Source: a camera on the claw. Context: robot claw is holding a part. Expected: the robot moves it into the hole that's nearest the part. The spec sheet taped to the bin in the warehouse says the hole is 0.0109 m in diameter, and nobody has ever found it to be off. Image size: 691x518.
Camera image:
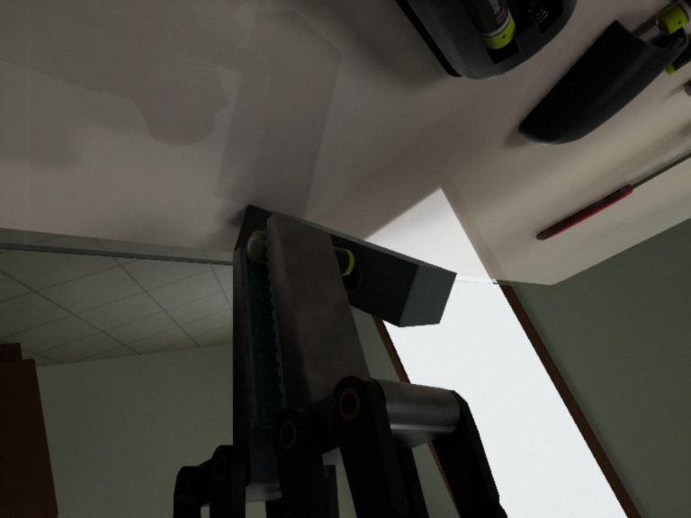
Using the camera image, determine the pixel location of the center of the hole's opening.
(347, 278)

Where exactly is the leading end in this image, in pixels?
(345, 262)

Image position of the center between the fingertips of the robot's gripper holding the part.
(282, 251)

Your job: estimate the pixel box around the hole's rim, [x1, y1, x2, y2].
[336, 264, 359, 291]

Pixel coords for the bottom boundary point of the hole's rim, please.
(345, 291)

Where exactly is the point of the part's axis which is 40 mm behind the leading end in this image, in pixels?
(262, 247)

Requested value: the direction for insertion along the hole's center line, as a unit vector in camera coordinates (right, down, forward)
[0.53, 0.09, 0.85]

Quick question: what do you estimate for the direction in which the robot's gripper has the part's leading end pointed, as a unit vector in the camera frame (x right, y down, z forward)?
[0.69, 0.13, 0.72]

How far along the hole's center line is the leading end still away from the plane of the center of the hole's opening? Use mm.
3.3 mm

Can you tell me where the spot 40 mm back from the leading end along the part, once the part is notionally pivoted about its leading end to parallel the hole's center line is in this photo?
(279, 252)

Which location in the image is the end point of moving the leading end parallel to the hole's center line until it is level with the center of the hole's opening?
(349, 263)

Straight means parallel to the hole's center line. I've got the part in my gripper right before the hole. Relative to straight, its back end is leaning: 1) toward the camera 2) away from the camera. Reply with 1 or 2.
2

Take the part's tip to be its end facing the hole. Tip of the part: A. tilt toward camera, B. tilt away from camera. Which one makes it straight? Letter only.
B

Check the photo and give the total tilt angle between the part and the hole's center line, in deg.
12°
